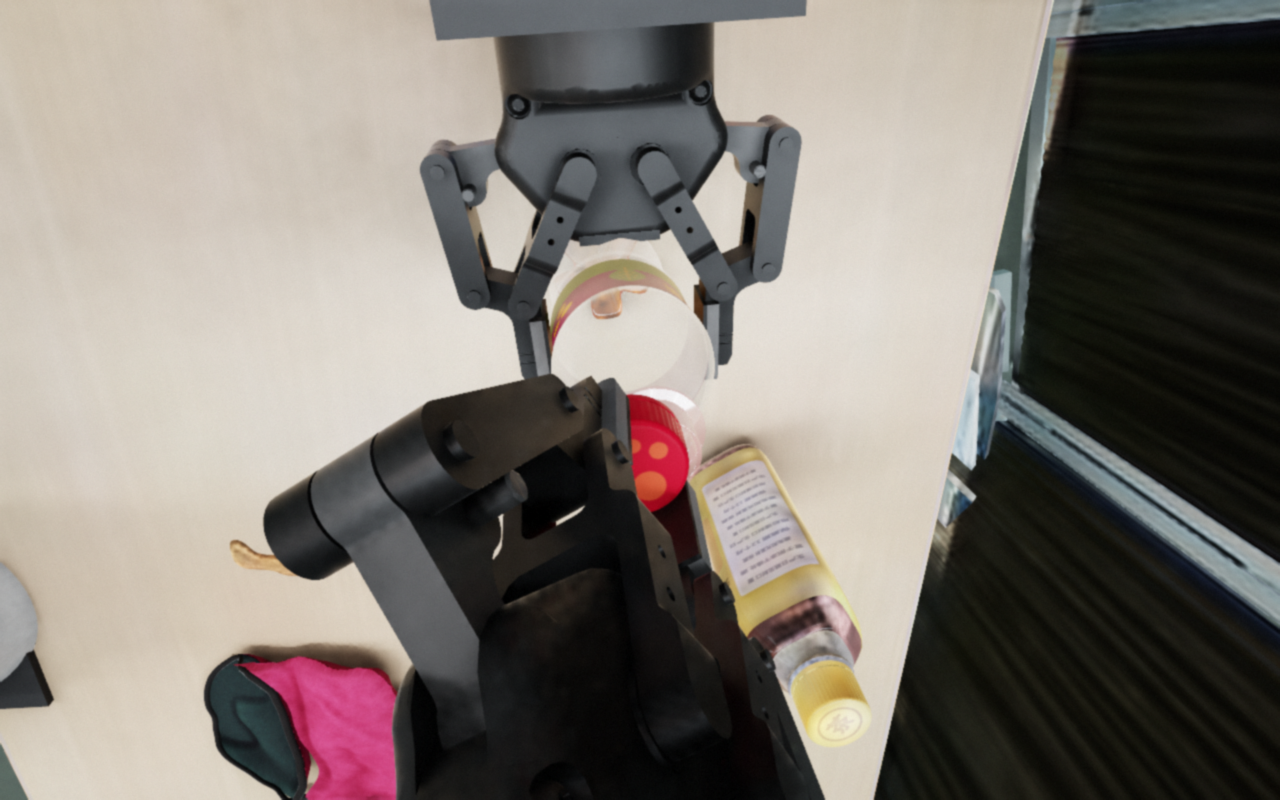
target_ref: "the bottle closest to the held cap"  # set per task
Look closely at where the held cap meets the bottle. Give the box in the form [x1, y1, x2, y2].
[500, 330, 740, 570]
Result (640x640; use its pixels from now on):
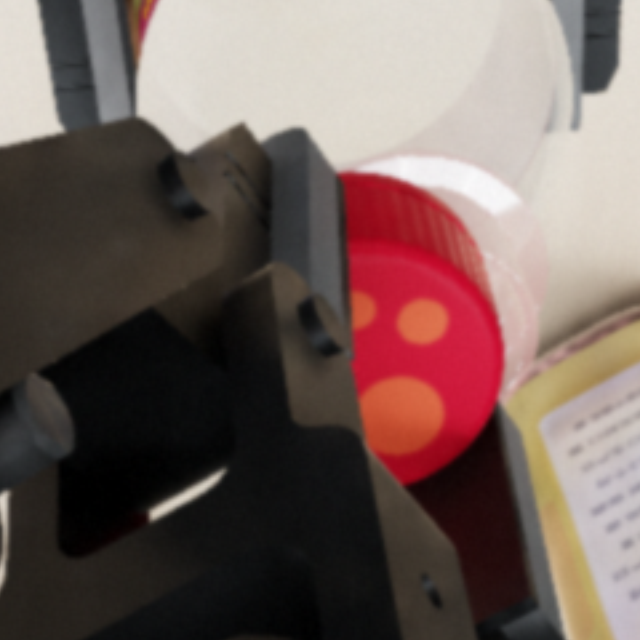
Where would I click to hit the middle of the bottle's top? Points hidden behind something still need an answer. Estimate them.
(429, 341)
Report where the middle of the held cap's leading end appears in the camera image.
(348, 298)
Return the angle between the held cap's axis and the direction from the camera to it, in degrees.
28
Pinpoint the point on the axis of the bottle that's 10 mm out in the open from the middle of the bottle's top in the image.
(442, 386)
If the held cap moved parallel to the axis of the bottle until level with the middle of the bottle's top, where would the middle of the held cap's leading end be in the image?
(341, 266)
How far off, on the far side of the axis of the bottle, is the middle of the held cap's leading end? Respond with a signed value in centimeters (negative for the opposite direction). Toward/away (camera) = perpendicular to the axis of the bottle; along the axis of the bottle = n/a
-1.17
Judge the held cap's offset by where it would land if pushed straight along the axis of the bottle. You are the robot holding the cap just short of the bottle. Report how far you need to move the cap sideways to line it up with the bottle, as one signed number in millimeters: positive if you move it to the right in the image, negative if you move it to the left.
+7.4 mm
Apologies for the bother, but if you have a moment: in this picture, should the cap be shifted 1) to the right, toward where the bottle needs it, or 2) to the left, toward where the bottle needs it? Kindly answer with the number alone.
1
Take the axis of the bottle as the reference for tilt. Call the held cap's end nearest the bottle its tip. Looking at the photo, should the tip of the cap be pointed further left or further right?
It should be pointed further left.
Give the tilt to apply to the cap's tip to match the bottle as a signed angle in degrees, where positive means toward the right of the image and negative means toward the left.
-2°
